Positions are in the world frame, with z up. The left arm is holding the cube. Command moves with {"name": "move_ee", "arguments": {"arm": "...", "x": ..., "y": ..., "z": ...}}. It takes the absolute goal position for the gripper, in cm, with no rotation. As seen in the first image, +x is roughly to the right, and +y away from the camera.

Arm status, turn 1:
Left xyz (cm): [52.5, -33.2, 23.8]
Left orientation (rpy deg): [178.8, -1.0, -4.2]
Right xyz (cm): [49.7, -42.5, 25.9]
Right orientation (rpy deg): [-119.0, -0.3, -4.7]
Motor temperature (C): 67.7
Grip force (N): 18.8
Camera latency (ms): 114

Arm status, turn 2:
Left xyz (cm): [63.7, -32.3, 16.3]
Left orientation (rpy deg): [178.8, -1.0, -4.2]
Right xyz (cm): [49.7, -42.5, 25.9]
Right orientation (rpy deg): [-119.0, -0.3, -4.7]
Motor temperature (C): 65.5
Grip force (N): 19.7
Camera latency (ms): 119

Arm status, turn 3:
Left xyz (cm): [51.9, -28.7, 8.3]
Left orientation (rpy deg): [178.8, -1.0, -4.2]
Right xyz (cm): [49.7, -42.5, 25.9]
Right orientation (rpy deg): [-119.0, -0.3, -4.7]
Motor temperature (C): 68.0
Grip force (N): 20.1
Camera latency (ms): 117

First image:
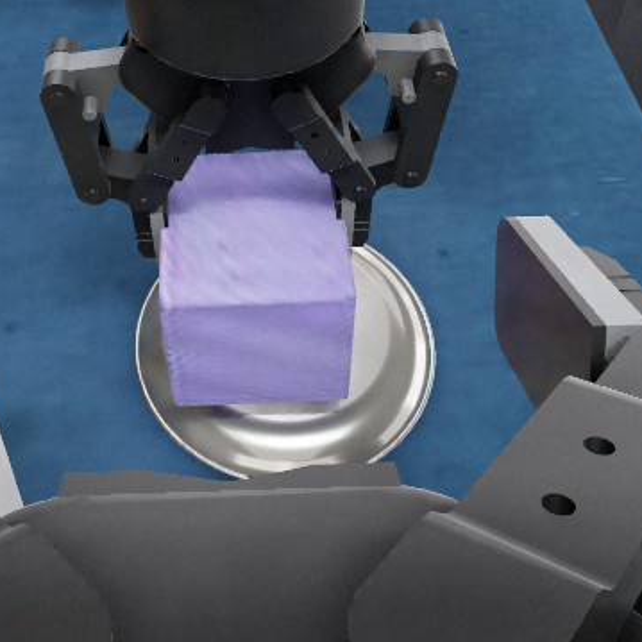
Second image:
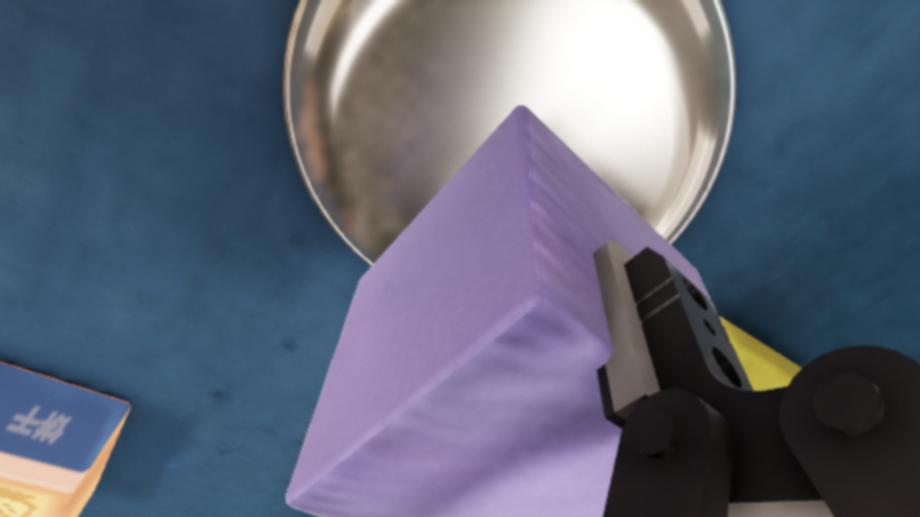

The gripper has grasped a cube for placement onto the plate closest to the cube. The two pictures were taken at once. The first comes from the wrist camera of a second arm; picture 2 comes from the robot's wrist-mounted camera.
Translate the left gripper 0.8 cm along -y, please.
{"name": "move_ee", "arguments": {"arm": "left", "x": 51.9, "y": -29.5, "z": 8.3}}
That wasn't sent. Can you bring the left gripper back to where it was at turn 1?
{"name": "move_ee", "arguments": {"arm": "left", "x": 52.5, "y": -33.2, "z": 23.8}}
